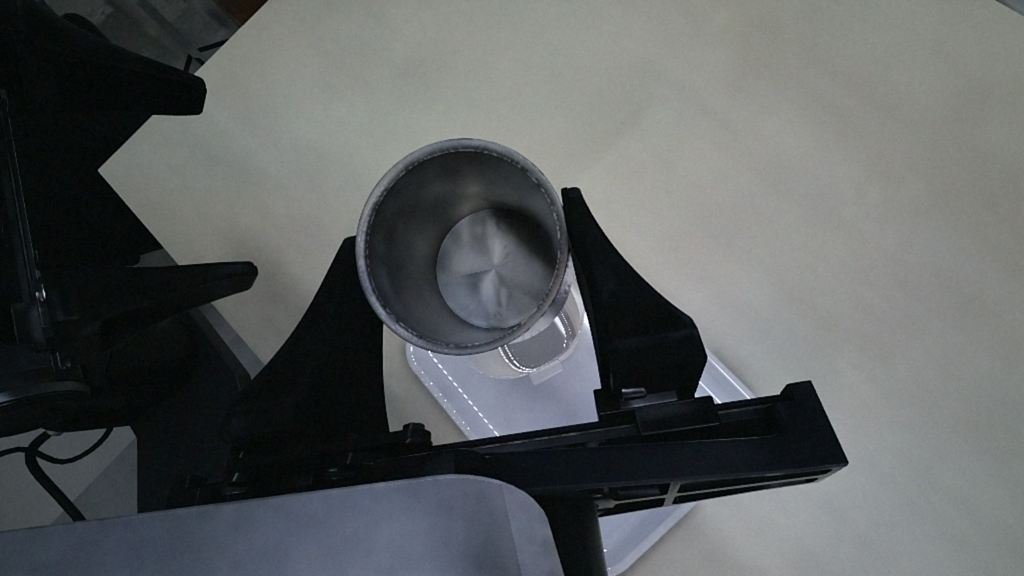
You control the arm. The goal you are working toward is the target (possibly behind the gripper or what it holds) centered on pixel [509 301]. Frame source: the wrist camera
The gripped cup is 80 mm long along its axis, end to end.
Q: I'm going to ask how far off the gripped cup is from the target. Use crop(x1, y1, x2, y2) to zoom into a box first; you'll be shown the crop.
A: crop(370, 110, 650, 390)
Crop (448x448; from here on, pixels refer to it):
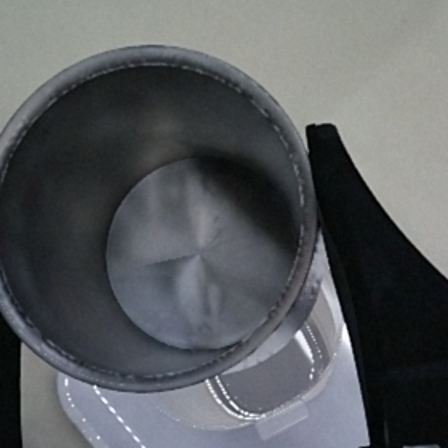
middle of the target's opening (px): (222, 307)
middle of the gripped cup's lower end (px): (207, 258)
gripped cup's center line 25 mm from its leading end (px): (192, 248)
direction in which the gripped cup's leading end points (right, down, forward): [0.14, 0.07, 0.99]
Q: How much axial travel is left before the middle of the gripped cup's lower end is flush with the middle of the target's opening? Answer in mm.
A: Unclear from nearly end-on: about 23 to 51 mm. A side view would settle it.
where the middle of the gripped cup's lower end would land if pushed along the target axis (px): (222, 278)
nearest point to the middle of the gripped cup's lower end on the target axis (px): (207, 290)
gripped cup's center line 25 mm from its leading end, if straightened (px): (193, 237)
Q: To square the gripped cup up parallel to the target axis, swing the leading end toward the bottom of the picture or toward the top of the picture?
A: down
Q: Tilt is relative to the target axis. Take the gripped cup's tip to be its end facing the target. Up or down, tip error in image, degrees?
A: Up 6°
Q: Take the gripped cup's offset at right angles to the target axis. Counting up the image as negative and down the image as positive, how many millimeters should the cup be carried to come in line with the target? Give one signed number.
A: +9.8 mm
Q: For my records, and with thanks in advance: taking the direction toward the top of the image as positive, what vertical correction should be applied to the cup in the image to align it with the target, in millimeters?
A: -9.8 mm
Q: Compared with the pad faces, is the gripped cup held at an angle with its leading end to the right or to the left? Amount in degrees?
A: 0°
